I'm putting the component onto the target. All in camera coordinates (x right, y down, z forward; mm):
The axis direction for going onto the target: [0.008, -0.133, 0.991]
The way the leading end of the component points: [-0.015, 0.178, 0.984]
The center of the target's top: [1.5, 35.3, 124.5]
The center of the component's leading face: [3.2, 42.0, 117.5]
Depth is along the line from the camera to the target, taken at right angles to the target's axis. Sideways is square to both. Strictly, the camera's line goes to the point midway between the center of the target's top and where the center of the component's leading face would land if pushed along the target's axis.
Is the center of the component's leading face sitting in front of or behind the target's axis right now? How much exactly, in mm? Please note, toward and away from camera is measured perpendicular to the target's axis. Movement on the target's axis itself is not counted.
Behind, 5.7 mm
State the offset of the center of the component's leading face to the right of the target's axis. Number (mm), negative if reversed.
1.6
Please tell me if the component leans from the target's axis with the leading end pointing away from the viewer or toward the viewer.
Away
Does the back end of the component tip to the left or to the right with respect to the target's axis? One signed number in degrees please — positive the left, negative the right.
-1.7
